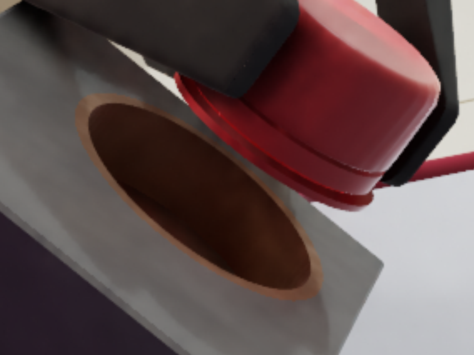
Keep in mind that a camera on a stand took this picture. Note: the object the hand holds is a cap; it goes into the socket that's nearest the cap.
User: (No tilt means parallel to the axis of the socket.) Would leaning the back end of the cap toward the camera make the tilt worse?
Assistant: No
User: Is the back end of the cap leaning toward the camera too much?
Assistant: No
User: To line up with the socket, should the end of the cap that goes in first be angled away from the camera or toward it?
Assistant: away
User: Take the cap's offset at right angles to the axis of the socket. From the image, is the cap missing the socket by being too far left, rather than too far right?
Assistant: No
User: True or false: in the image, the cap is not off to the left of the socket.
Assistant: True
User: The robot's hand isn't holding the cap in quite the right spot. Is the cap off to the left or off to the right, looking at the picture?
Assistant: It's off to the right.
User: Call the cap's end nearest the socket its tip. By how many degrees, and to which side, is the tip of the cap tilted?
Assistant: 2.8° to the right
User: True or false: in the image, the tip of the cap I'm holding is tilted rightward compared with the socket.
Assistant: True
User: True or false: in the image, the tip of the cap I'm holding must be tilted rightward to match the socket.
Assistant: False
